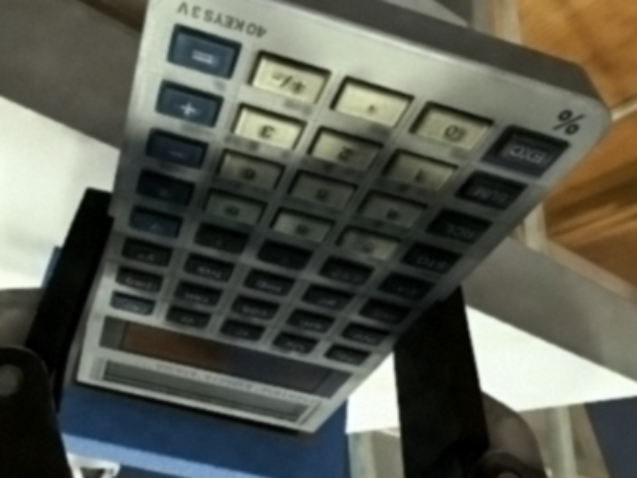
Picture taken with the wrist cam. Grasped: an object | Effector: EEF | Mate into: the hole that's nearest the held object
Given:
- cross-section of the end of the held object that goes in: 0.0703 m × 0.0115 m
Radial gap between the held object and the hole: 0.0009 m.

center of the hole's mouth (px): [194, 389]
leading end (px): [201, 389]
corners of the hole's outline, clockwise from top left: [86, 340], [301, 394], [296, 436], [73, 384]
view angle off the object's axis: 25°
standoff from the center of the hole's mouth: 12 mm
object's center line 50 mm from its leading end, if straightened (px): [263, 349]
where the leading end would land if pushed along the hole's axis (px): [189, 397]
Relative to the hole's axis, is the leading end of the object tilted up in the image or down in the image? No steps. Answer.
down
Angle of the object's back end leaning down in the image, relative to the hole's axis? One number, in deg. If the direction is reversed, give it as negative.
-12
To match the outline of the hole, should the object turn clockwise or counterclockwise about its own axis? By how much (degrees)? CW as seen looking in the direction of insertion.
counterclockwise, 1°
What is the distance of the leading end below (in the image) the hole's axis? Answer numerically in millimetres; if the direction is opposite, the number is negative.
2
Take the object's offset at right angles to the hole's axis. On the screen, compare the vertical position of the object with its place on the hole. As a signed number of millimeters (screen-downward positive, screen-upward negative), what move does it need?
-2 mm
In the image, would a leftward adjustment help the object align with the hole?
No
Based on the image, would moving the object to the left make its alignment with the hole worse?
Yes
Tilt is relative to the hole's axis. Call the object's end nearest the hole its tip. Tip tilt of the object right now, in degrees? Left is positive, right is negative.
-4°
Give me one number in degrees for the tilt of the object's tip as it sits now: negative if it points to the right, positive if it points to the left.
-4°
